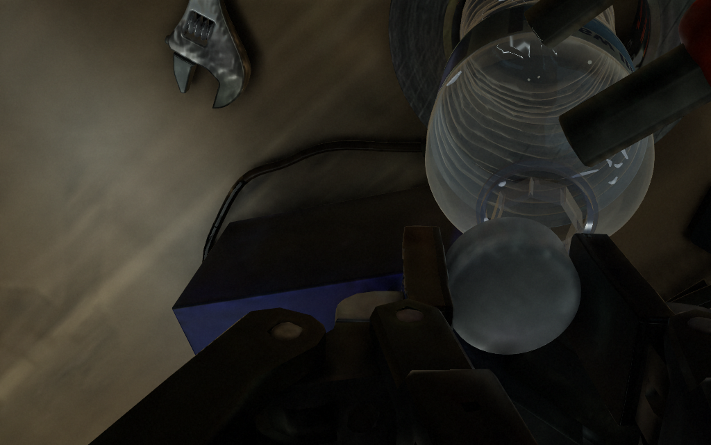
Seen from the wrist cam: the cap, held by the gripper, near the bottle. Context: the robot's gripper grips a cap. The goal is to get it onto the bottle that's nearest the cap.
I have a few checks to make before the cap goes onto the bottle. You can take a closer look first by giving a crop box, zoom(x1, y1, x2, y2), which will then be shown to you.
zoom(330, 110, 610, 390)
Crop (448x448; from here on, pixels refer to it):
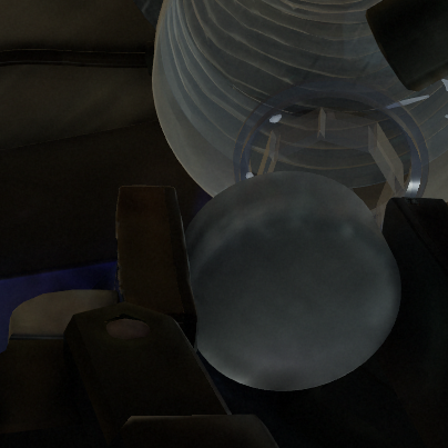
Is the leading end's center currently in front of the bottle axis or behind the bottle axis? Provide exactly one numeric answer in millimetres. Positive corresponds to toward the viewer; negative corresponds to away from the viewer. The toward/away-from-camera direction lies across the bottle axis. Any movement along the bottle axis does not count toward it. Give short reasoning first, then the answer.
Leading end at [278, 261], bottle at [327, 195]
Gap along the axis ≈ 27.7 mm
Pushed straight on, it lands at [288, 157]
Its miss has a component of 36.2 px toward the viewer
Scale that way ≈ 5.92 px/mm
Offset = 36.2 / 5.92 = 6.1 mm
Answer: 6.1
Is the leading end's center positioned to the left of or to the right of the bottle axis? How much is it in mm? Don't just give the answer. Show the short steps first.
Leading end at [278, 261], bottle at [327, 195]
Gap along the axis ≈ 27.7 mm
Pushed straight on, it lands at [288, 157]
Its miss has a component of 41.1 px to the left
Scale that way ≈ 6.94 px/mm
Offset = 41.1 / 6.94 = 5.9 mm
Answer: 5.9 mm left
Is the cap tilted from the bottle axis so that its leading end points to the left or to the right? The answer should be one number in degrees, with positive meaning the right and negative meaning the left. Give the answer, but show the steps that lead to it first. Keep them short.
Leading end at [278, 261]
10 mm back along its center line: [291, 307]
If it were straight, that would be at [274, 306]
The difference has a component of 17.4 px to the right
At about 8.38 px/mm, that's 17.4 / 8.38 = 2.1 mm
Its back end leans asin(2.1 / 10) = 12° that way, so its leading end points to the left
Answer: -12
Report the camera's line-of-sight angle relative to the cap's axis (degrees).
35
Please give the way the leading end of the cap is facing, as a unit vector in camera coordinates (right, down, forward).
[0.00, -0.51, 0.86]
